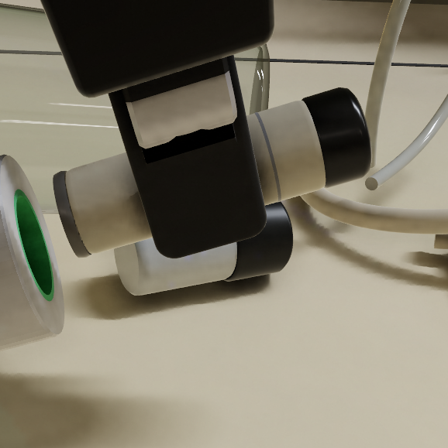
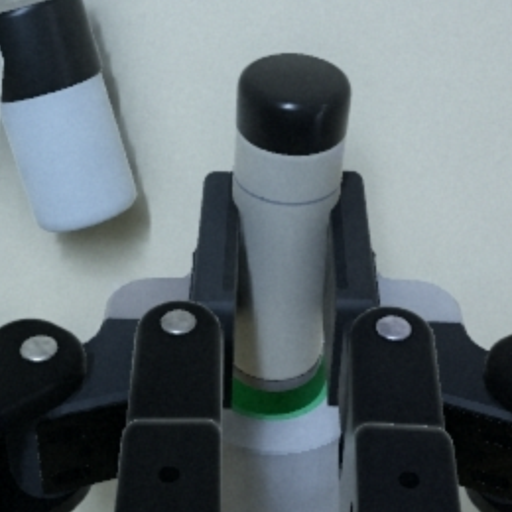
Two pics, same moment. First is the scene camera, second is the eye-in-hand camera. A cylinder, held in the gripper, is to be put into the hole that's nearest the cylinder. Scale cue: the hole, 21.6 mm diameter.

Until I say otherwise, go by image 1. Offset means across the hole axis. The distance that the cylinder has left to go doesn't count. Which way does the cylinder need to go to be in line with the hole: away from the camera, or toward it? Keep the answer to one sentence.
It needs to go away from the camera.

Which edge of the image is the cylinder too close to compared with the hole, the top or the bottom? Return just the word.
top

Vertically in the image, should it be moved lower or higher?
Lower
